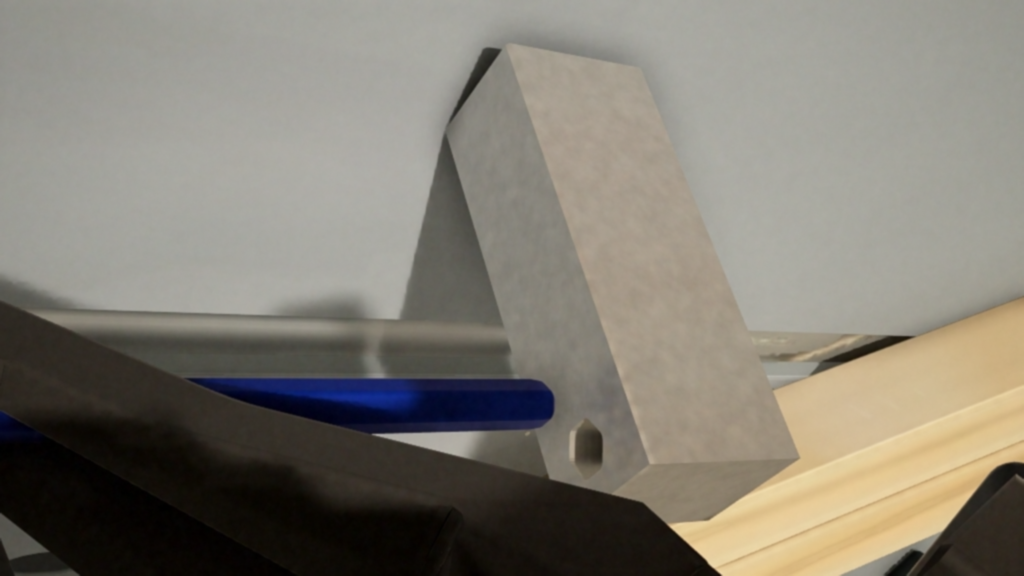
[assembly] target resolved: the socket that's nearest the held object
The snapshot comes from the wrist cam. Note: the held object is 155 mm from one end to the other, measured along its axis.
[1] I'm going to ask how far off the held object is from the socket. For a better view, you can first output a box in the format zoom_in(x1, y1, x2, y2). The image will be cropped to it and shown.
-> zoom_in(350, 250, 630, 530)
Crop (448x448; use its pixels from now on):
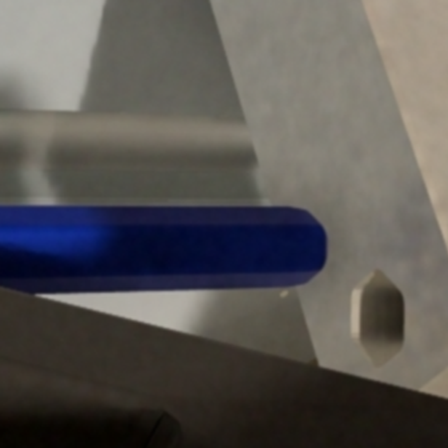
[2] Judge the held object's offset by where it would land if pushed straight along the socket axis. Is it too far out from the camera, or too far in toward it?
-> Too far out from the camera, 1.5 mm.
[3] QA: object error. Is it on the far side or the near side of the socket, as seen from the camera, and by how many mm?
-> Far side, 1.5 mm
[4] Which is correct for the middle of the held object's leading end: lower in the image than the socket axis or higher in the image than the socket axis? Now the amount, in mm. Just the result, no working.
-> higher, 6.0 mm
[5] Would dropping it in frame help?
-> Yes
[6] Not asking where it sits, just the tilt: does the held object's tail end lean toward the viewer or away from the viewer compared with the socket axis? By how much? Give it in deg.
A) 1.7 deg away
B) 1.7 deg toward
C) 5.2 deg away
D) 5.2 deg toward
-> B
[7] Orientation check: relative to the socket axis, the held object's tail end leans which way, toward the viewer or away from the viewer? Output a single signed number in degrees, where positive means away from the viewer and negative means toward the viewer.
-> -1.7
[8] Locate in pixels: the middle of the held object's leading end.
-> [315, 246]
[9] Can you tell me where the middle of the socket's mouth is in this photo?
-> [377, 318]
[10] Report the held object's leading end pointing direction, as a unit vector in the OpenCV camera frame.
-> [0.82, 0.05, 0.57]
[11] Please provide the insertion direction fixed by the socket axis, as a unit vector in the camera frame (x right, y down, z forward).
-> [0.84, 0.05, 0.55]
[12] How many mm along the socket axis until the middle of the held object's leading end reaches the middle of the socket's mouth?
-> 5.0 mm
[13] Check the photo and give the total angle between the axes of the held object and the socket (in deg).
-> 1.8 deg
